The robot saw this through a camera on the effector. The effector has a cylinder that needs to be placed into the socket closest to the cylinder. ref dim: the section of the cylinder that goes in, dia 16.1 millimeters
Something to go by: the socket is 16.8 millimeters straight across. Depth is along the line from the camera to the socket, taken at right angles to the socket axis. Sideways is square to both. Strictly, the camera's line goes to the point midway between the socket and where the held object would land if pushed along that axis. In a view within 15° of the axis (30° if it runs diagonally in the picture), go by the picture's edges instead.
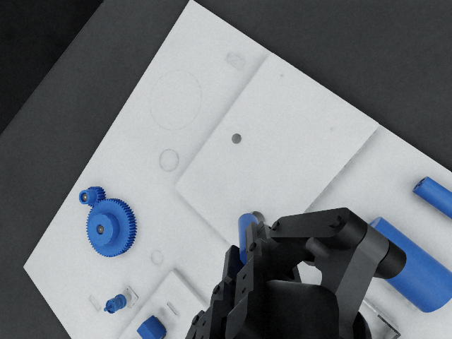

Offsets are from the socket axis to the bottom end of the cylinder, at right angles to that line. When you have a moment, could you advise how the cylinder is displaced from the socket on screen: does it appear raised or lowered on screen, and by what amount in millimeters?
Raised, 1.9 mm

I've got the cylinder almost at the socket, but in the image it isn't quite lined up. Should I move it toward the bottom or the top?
bottom
